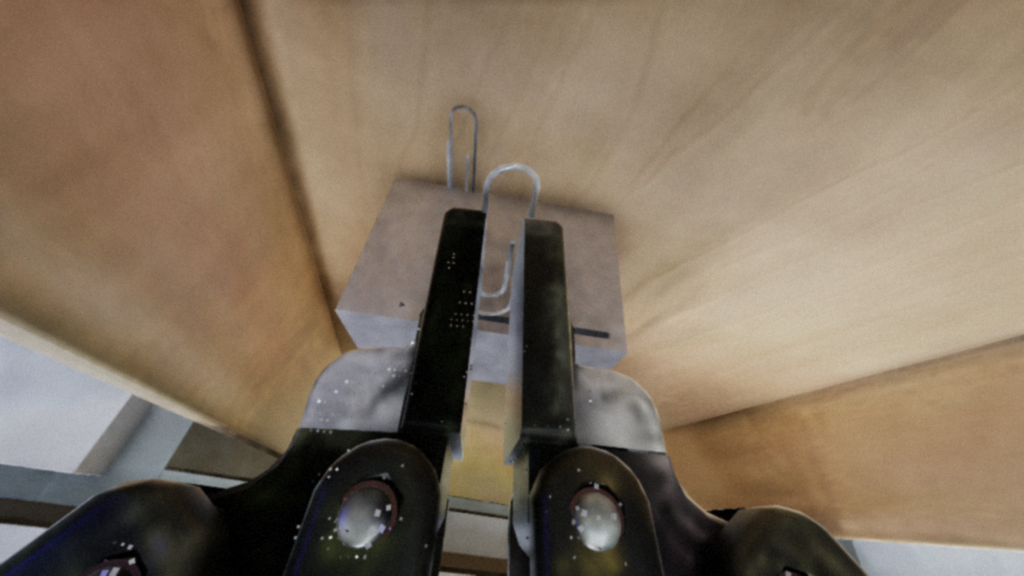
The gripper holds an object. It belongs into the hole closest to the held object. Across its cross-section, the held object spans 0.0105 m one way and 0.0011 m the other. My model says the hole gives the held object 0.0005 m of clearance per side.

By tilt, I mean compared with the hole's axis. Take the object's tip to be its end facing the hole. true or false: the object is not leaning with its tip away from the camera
false
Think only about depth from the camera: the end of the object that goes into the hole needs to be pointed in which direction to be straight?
Toward the camera
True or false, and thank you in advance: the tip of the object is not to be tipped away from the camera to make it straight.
True
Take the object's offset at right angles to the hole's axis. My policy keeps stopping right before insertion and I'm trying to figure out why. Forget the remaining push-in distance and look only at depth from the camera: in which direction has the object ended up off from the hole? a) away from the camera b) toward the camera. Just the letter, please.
b
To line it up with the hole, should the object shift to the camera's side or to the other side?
the other side
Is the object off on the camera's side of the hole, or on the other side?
the camera's side
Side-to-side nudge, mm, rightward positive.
1.9 mm
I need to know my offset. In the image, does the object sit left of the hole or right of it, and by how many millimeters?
Left of it, 1.9 mm
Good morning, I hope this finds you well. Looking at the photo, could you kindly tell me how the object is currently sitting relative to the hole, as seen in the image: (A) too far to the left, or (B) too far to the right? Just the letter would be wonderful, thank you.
A
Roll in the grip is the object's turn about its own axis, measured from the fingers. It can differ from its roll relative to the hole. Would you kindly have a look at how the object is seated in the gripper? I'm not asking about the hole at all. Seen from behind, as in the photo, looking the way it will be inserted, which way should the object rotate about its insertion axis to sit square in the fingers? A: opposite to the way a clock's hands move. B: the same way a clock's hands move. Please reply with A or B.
B
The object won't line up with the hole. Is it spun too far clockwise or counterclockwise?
It's spun 12° too far counterclockwise.
